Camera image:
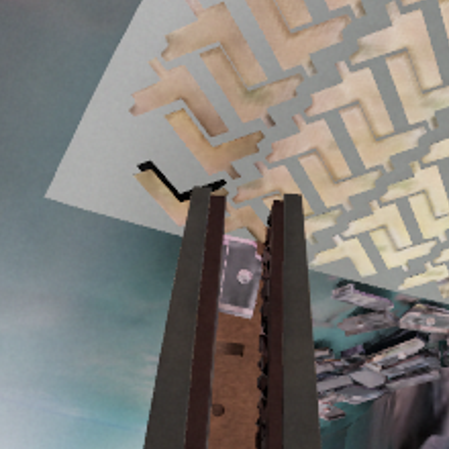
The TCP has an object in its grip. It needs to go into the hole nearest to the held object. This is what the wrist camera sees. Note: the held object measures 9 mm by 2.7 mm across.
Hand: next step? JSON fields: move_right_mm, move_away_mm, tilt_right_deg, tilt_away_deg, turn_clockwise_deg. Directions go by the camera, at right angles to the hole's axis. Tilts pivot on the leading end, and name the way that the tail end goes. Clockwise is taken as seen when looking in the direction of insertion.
{"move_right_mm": -0.2, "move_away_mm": -2.1, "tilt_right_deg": 2, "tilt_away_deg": -11, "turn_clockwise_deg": -7}
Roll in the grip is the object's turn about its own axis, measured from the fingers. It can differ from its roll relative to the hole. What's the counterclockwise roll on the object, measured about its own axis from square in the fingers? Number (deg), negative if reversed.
-7.9
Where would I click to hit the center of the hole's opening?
(223, 347)
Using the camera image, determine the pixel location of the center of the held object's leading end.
(233, 310)
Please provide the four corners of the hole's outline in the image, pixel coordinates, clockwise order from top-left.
(204, 338), (244, 344), (243, 356), (203, 351)
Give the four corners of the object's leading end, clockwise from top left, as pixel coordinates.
(214, 301), (253, 310), (251, 319), (212, 310)
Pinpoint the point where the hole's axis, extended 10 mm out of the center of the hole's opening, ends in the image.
(228, 329)
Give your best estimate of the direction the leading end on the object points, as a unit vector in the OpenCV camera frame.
[-0.16, 0.76, 0.63]
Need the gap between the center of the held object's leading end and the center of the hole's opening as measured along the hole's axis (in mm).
15 mm
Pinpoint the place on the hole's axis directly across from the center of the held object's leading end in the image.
(230, 318)
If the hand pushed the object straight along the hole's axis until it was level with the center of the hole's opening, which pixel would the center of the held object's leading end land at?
(226, 340)
